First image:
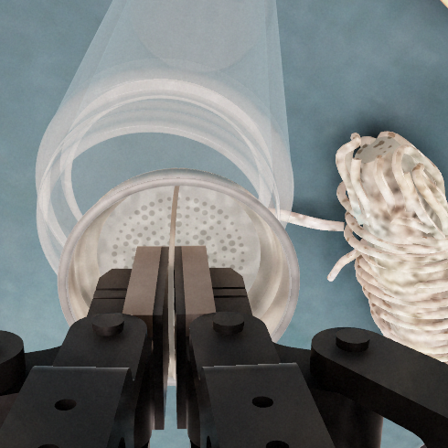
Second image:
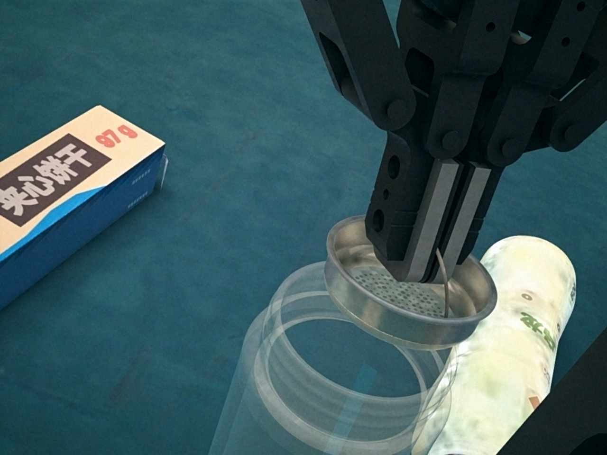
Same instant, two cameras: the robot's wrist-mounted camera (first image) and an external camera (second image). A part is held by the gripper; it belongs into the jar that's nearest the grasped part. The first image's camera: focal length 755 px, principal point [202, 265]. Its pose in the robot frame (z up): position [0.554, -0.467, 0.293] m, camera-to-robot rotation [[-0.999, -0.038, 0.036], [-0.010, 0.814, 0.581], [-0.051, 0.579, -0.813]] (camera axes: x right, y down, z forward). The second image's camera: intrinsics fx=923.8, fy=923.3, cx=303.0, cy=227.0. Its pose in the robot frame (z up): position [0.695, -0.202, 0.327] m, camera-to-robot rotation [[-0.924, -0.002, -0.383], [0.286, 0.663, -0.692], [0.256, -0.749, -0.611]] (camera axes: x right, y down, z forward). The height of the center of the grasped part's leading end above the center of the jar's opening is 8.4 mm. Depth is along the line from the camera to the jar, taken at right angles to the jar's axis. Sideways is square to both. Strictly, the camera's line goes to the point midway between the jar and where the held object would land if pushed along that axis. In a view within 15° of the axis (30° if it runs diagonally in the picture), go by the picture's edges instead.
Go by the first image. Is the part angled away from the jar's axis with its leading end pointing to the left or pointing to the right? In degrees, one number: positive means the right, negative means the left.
-4
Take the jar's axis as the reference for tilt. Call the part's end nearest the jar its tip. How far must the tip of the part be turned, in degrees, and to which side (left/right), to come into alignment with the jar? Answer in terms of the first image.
4 degrees, right
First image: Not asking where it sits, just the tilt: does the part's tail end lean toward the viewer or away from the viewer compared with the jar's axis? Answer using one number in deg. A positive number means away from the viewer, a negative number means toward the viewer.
-8
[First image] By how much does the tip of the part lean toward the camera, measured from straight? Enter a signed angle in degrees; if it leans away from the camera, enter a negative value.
-8°
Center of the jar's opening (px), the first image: [156, 234]
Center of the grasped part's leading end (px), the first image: [178, 256]
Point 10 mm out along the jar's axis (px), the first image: [151, 258]
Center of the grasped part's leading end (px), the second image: [395, 305]
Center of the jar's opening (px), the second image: [367, 325]
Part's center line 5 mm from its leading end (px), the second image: [401, 292]
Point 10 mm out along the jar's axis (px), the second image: [377, 301]
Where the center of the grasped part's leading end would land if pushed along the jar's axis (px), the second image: [386, 325]
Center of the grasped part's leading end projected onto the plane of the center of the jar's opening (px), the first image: [181, 236]
